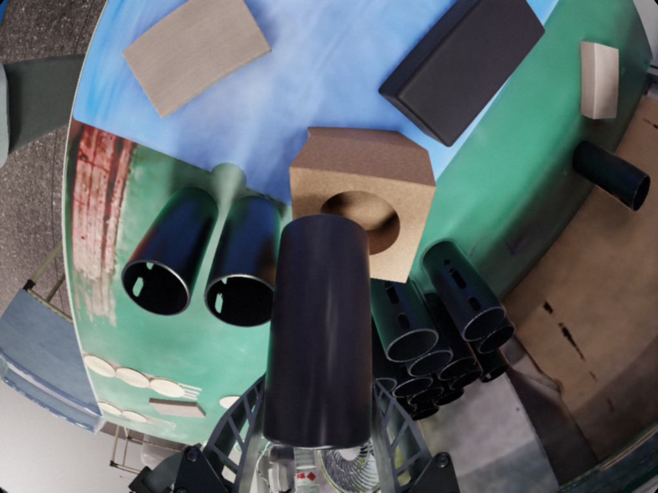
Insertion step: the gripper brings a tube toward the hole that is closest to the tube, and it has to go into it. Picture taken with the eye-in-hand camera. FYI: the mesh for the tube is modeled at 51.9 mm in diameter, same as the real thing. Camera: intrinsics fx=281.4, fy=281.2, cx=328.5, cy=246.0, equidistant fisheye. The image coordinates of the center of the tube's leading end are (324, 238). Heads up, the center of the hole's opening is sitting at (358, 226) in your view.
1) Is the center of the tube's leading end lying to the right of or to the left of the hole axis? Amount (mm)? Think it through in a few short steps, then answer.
Leading end at (324, 238), hole at (358, 226)
Gap along the axis ≈ 16.4 mm
Pushed straight in, it lands at (330, 221)
Its miss has a component of 28.6 px to the left
Scale that way ≈ 1.58 px/mm
Offset = 28.6 / 1.58 = 18.1 mm
=> 18.1 mm left
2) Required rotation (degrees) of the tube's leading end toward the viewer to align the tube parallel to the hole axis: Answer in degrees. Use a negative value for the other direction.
-15
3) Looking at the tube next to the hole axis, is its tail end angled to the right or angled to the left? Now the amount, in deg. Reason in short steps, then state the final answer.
Leading end at (324, 238)
50 mm back along its center line: (321, 321)
If it were straight, that would be at (302, 308)
The difference has a component of 20.3 px to the right
At about 2.0 px/mm, that's 20.3 / 2.0 = 10.2 mm
Its tail end leans asin(10.2 / 50) = 12° that way, so its leading end points to the left
=> 12° right
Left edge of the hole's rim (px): (318, 215)
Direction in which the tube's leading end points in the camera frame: [0.03, -0.87, 0.49]
